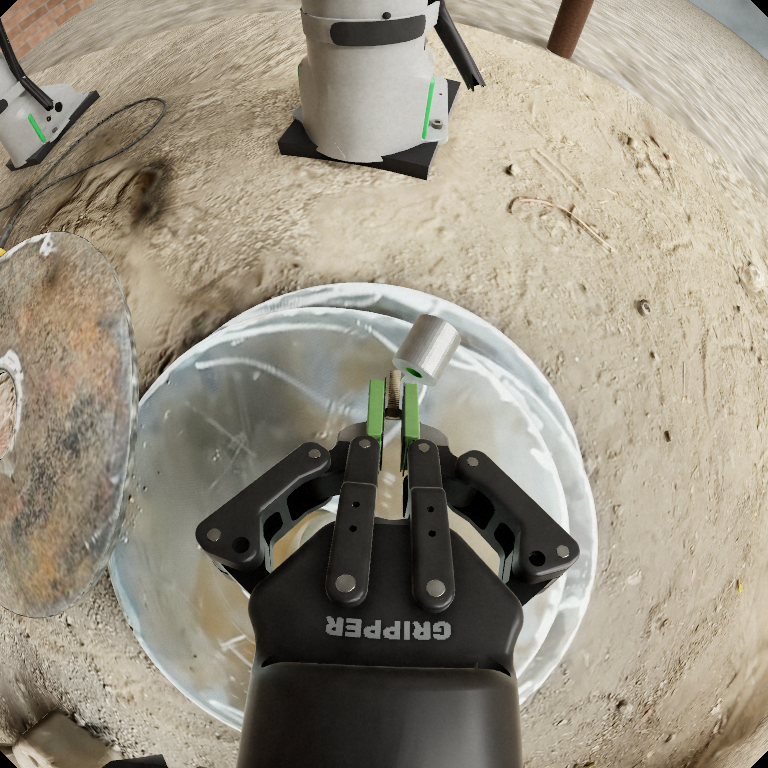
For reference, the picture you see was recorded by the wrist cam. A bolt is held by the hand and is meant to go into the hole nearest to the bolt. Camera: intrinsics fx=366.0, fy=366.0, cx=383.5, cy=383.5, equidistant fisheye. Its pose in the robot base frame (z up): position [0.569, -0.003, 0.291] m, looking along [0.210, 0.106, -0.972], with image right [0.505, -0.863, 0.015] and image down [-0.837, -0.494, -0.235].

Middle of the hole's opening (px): (414, 372)
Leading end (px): (395, 371)
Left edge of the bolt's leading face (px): (390, 370)
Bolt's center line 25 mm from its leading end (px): (392, 418)
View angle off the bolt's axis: 74°
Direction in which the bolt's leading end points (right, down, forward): [0.08, -0.97, 0.24]
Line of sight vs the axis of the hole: 74°
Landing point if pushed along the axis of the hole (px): (398, 366)

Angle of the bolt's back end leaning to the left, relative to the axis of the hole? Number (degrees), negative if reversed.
-26

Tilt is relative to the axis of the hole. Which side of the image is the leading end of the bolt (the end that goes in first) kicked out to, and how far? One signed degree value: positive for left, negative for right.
26°

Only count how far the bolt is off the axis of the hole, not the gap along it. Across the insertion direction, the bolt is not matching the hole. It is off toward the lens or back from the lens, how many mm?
Back from the lens, 4.1 mm.

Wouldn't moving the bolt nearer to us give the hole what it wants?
Yes

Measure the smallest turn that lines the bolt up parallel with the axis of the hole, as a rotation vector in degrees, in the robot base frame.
[0, 0, -26]

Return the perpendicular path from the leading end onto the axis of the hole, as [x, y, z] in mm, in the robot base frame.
[0.0, -8.8, 3.4]

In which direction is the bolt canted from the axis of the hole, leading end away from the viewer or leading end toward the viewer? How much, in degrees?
Away, 3°
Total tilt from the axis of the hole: 26°
